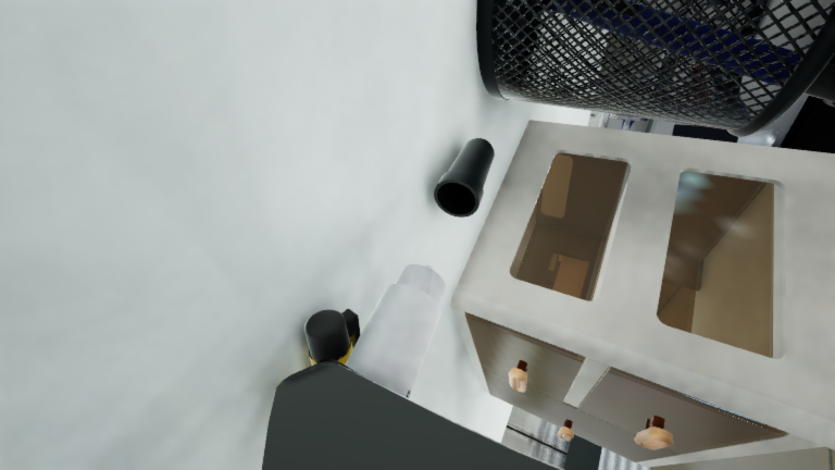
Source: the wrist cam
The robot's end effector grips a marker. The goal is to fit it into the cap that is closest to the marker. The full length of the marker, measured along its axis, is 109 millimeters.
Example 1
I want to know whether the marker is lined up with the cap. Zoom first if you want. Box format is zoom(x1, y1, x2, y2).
zoom(240, 80, 580, 420)
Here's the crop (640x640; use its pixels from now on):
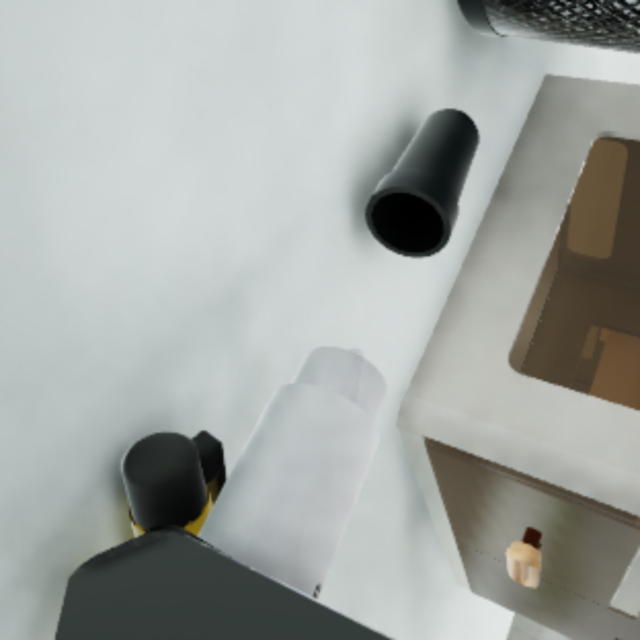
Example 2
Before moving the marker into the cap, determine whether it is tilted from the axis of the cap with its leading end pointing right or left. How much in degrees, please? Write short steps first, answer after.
Leading end at [357, 350]
30 mm back along its center line: [272, 538]
If it were straight, that would be at [269, 537]
The difference has a component of 2.8 px right
At about 8.49 px/mm, that's 2.8 / 8.49 = 0.3 mm
Its rear end leans asin(0.3 / 30) = 1° that way, so its leading end points left
So: Left, 1°
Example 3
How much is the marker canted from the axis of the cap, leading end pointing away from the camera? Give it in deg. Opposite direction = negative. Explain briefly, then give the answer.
Leading end at [357, 350]
30 mm back along its center line: [272, 538]
If it were straight, that would be at [269, 537]
The difference has a component of 0.3 px closer to the camera
At about 2.9 px/mm, that's 0.3 / 2.9 = 0.1 mm
Its rear end leans asin(0.1 / 30) = 0° that way
So: 0
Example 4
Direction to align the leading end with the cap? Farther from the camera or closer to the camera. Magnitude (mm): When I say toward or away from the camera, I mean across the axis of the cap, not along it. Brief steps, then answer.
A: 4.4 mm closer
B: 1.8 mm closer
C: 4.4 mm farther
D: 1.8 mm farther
Leading end at [357, 350], cap at [407, 223]
Gap along the axis ≈ 34.2 mm
Pushed straight in, it lands at [423, 211]
Its miss has a component of 18.2 px closer to the camera
Scale that way ≈ 4.12 px/mm
Offset = 18.2 / 4.12 = 4.4 mm
So: C
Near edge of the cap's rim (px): [419, 197]
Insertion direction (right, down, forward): [0.37, -0.68, 0.64]
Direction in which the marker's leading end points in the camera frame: [0.36, -0.68, 0.64]
